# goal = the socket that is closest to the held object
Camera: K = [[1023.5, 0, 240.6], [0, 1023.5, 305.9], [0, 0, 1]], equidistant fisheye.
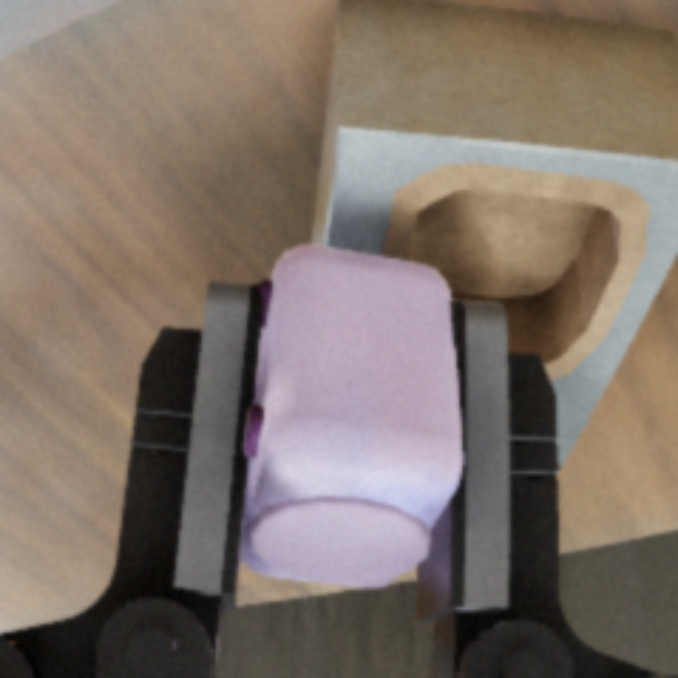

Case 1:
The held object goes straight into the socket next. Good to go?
No. Shift the held object 0.0224 m to the right and 0.0084 m further from the camera. Then guide it straight in.
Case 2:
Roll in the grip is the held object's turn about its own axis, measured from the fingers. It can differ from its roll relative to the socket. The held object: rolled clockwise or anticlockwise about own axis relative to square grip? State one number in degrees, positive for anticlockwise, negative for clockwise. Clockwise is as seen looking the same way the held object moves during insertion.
-5.7
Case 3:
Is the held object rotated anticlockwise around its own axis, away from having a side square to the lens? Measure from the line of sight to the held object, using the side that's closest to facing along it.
no
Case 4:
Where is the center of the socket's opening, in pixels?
[504, 289]
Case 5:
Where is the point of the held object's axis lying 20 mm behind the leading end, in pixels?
[342, 448]
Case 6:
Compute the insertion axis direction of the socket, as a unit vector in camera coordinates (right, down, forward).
[0.07, -0.79, 0.61]
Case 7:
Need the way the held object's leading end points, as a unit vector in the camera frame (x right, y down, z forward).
[0.07, -0.77, 0.63]
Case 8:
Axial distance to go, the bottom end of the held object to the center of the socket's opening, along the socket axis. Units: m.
0.0105 m
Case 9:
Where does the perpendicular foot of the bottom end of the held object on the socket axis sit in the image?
[510, 348]
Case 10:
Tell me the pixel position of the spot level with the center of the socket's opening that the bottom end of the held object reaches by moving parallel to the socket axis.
[344, 259]
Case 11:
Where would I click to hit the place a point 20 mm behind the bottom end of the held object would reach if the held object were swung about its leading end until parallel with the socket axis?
[341, 450]
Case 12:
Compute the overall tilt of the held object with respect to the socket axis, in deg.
1.4
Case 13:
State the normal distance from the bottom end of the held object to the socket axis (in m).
0.0239
